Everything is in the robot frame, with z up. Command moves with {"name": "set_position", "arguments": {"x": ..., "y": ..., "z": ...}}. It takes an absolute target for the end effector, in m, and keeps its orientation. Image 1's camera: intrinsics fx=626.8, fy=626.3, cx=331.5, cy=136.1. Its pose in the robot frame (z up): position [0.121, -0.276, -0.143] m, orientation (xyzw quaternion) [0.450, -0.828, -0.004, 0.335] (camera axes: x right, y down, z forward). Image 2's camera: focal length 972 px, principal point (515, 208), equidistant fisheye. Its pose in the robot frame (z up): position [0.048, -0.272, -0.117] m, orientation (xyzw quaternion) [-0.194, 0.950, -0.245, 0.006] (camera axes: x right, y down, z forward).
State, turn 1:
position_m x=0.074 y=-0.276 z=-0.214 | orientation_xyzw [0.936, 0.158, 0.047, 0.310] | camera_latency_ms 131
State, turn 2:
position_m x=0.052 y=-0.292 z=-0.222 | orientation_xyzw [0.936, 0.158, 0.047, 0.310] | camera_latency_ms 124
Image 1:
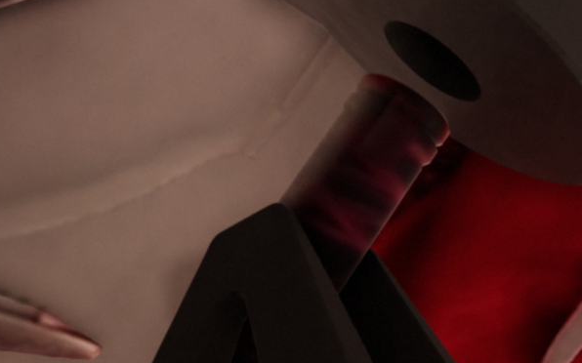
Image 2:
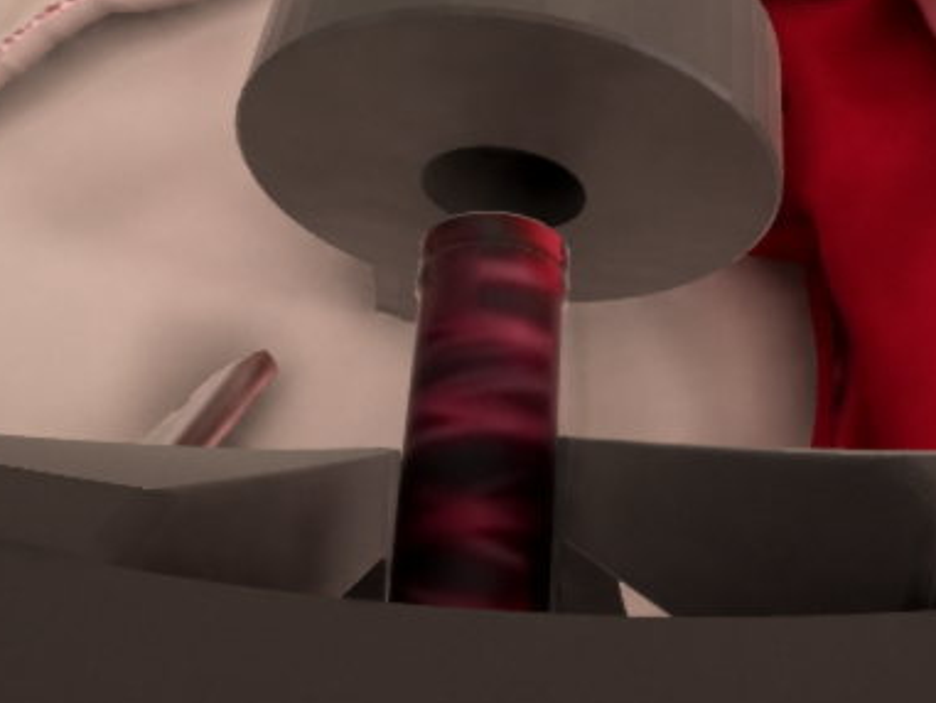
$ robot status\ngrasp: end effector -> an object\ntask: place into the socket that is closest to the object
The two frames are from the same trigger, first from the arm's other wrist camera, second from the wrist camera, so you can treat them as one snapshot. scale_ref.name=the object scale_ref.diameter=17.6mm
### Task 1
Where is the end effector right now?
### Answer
x=0.052 y=-0.292 z=-0.222

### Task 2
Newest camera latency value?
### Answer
124 ms

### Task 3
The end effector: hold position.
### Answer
{"name": "set_position", "arguments": {"x": 0.052, "y": -0.292, "z": -0.222}}

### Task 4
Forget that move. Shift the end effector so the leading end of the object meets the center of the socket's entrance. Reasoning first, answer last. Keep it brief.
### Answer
Now at x=0.052 y=-0.292 z=-0.222
Move by x=0.002 y=-0.008 z=-0.002
x: 0.052 + 0.002 = 0.054
y: -0.292 - 0.008 = -0.300
z: -0.222 - 0.002 = -0.224
Answer: {"name": "set_position", "arguments": {"x": 0.054, "y": -0.300, "z": -0.224}}
